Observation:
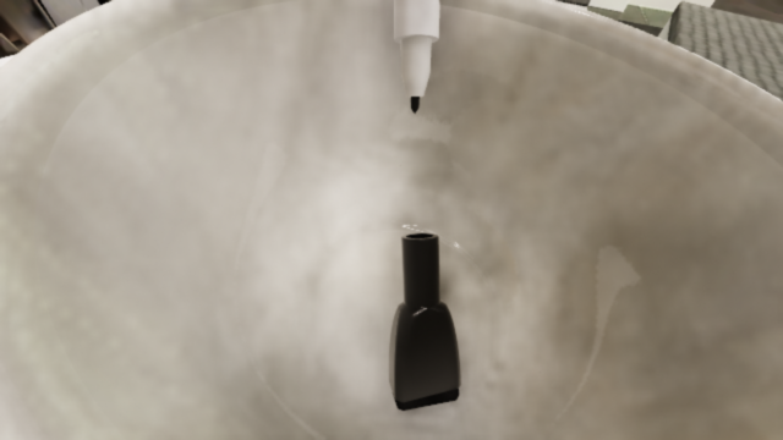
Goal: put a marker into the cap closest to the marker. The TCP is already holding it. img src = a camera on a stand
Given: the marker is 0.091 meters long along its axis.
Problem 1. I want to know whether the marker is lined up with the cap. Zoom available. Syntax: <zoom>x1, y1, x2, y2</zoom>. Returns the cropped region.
<zoom>230, 0, 570, 340</zoom>
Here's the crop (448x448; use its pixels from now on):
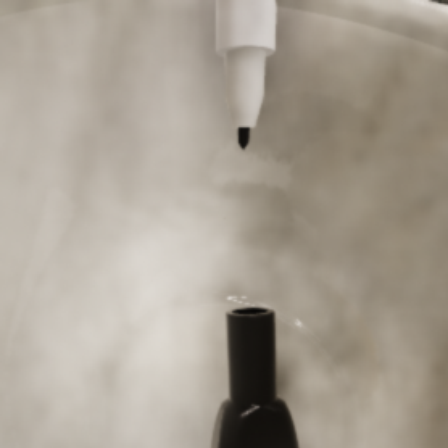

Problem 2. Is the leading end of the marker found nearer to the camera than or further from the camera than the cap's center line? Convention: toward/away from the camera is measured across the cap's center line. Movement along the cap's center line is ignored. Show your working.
Leading end at [243, 150], cap at [250, 311]
Gap along the axis ≈ 30.7 mm
Pushed straight in, it lands at [249, 315]
Its miss has a component of 4.5 px nearer to the camera
Scale that way ≈ 0.86 px/mm
Offset = 4.5 / 0.86 = 5.2 mm
Answer: Nearer

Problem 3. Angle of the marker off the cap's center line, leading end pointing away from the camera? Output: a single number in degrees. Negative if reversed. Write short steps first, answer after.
Leading end at [243, 150]
20 mm back along its center line: [245, 26]
If it were straight, that would be at [239, 35]
The difference has a component of 11.4 px nearer to the camera
At about 2.87 px/mm, that's 11.4 / 2.87 = 4.0 mm
Its rear end leans asin(4.0 / 20) = 12° that way, so its leading end points further from the camera
Answer: 12

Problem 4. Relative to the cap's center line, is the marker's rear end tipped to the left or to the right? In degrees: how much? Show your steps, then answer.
Leading end at [243, 150]
20 mm back along its center line: [245, 26]
If it were straight, that would be at [239, 35]
The difference has a component of 6.7 px to the right
At about 5.79 px/mm, that's 6.7 / 5.79 = 1.2 mm
Its rear end leans asin(1.2 / 20) = 3° that way, so its leading end points to the left
Answer: 3° right
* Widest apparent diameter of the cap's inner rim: 36 px
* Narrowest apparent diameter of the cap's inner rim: 6 px
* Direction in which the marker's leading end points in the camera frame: [0.00, 0.95, 0.31]
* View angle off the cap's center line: 81°
